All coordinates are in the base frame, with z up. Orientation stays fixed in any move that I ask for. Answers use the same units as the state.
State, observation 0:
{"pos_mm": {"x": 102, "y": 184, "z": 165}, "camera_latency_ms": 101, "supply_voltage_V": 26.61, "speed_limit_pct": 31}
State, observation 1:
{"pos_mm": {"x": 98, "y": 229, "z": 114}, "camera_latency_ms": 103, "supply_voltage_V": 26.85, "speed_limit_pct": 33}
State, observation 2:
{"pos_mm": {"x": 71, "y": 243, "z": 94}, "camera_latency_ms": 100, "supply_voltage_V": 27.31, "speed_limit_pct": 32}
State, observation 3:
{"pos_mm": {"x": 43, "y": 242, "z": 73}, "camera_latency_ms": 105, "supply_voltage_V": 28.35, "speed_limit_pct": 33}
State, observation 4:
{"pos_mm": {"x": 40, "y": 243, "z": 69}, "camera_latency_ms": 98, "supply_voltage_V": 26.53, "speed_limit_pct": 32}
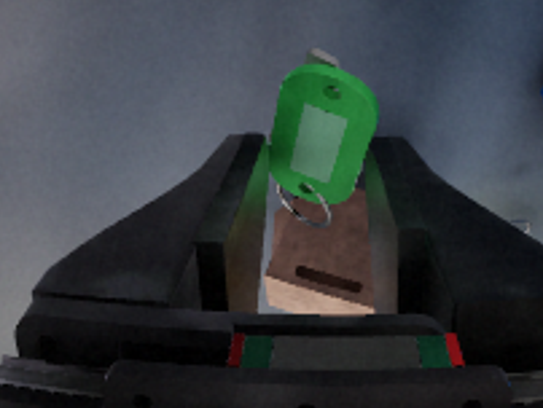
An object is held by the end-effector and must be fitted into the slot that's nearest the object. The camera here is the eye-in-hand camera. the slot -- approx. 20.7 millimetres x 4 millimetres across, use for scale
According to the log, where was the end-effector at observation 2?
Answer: {"x": 71, "y": 243, "z": 94}
